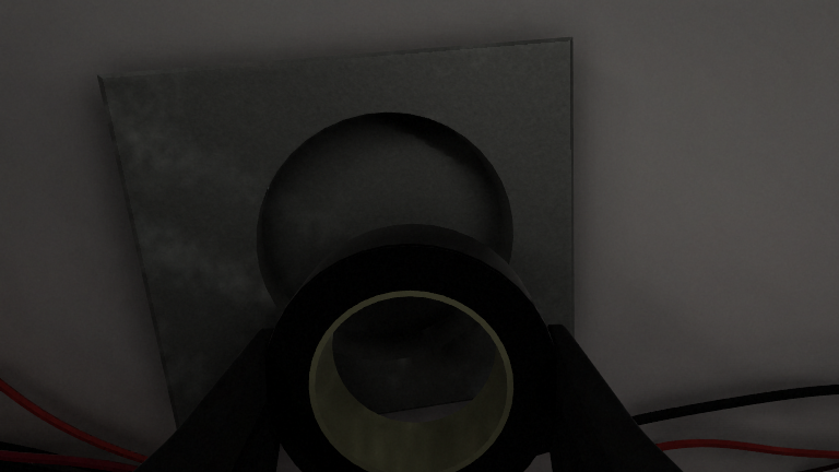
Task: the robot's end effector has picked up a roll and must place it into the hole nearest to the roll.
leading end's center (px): (413, 347)
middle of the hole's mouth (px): (388, 243)
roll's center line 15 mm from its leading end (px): (411, 375)
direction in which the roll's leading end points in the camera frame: [0.02, -0.20, 0.98]
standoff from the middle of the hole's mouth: 13 mm
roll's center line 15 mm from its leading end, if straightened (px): (424, 380)
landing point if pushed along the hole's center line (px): (406, 324)
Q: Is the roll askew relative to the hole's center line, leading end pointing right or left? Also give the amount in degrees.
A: 8° right
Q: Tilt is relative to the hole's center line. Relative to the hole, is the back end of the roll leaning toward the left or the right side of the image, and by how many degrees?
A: Toward the left side, 8 degrees
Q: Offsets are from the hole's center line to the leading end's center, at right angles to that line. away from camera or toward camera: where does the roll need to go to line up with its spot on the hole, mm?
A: toward camera, 21 mm
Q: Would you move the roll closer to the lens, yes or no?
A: Yes
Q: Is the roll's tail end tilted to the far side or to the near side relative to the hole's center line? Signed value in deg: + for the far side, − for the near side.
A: -7
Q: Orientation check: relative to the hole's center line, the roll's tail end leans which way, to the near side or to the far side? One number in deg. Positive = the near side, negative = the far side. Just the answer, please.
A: 7
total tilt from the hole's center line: 11°
